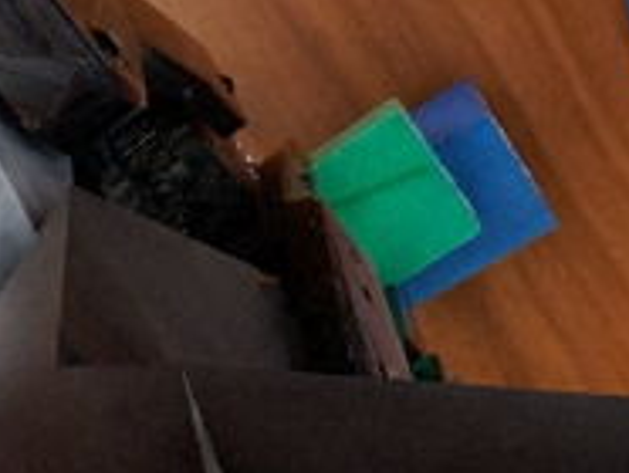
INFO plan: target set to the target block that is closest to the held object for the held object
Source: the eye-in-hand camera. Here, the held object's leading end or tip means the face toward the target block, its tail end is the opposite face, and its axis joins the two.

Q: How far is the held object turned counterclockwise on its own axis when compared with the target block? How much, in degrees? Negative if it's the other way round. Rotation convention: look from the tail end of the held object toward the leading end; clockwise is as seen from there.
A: 1
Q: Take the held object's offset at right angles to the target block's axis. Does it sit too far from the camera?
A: No.
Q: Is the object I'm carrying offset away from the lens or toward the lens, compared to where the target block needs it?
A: It's offset toward the lens.
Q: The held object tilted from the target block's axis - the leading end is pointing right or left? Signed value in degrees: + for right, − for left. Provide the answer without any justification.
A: 0
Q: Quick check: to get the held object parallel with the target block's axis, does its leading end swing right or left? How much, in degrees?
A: 0°
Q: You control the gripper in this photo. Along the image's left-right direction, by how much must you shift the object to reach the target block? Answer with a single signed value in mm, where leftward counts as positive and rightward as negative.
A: -18 mm
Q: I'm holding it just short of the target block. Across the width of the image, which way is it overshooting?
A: To the left.
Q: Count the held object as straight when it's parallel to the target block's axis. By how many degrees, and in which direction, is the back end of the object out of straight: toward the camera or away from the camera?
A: 6°, toward the camera
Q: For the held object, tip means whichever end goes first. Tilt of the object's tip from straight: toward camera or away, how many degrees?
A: Away, 6°
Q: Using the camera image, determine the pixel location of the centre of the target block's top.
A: [398, 245]
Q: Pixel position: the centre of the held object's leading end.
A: [309, 235]
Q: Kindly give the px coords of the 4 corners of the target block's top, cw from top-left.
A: [240, 263], [488, 111], [561, 226], [318, 363]
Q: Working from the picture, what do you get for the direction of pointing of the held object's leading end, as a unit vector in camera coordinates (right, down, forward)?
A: [0.05, -0.27, 0.96]
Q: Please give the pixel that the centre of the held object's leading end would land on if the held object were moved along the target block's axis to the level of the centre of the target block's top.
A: [310, 227]
